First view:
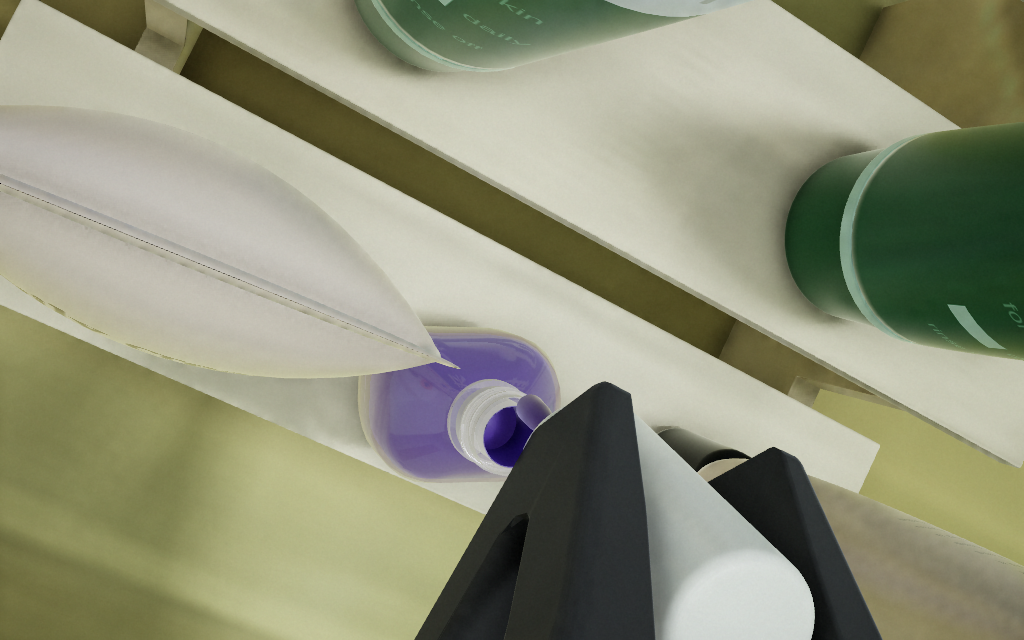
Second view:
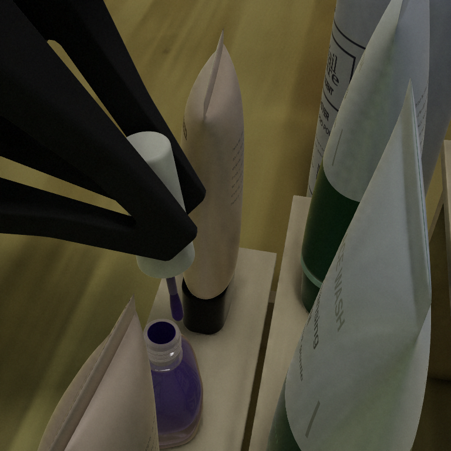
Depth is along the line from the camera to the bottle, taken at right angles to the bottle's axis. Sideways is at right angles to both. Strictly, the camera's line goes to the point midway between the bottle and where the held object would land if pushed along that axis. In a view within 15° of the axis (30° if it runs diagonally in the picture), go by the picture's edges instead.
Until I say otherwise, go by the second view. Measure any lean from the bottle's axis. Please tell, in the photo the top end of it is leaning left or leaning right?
left

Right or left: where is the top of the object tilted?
left

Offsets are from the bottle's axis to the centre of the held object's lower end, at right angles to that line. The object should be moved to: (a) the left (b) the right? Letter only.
a

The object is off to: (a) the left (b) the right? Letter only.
b

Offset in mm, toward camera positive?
-1 mm

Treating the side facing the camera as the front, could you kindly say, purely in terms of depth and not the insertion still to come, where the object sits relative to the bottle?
Behind it

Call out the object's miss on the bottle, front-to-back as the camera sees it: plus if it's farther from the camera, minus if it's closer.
+1 mm

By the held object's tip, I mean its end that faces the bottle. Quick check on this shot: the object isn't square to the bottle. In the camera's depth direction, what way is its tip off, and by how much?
Toward the camera, 2°

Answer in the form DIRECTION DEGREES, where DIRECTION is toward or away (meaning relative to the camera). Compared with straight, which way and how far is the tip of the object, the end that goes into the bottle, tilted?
toward 2

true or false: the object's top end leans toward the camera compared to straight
false
